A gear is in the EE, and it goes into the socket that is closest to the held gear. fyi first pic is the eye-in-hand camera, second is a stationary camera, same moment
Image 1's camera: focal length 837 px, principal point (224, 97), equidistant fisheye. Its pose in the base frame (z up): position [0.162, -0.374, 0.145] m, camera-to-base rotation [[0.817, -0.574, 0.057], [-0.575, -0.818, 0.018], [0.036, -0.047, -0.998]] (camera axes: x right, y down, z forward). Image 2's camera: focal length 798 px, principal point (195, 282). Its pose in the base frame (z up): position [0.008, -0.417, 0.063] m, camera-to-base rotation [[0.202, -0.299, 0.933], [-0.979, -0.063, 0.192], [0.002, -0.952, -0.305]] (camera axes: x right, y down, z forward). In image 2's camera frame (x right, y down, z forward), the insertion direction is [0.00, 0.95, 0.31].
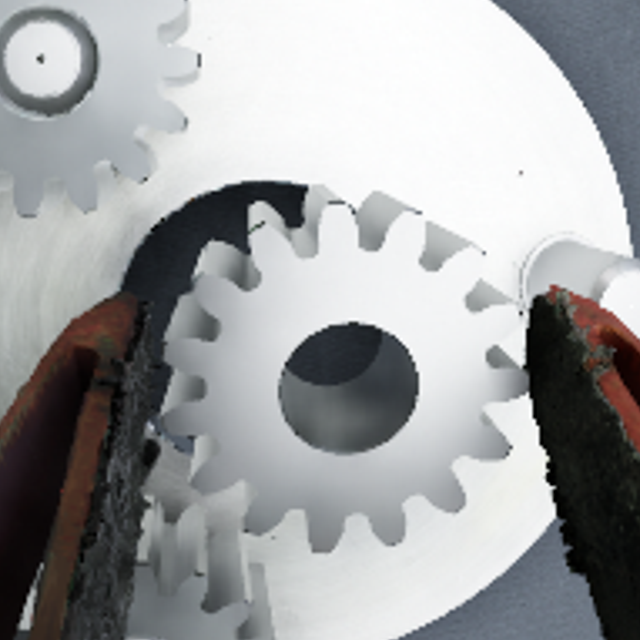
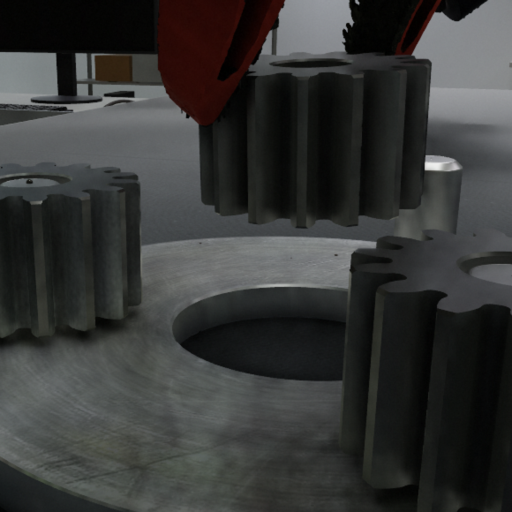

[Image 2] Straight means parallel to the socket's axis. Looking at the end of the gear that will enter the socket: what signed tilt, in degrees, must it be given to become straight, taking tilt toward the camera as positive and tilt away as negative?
3.5°

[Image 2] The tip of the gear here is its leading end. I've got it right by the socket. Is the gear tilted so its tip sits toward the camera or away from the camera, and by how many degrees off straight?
Tip away from the camera, 3.5°

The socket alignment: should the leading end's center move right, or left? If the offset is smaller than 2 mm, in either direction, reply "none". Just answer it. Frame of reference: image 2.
none

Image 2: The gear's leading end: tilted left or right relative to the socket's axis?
right

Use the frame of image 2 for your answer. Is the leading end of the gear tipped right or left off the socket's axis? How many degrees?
right, 1.7°

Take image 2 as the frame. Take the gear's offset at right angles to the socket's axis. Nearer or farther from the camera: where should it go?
nearer
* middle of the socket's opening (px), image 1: (264, 332)
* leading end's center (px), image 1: (328, 334)
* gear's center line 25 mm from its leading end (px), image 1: (349, 389)
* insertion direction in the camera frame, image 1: [-0.04, 0.05, 1.00]
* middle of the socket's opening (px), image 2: (302, 324)
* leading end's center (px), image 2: (310, 196)
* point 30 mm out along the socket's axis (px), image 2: (309, 170)
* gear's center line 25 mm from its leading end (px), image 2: (312, 64)
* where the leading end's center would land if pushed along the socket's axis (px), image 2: (304, 310)
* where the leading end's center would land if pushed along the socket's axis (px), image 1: (306, 301)

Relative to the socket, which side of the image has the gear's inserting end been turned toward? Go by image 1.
Right

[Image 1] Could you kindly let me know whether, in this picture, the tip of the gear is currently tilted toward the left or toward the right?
The tip is tilted toward the right.
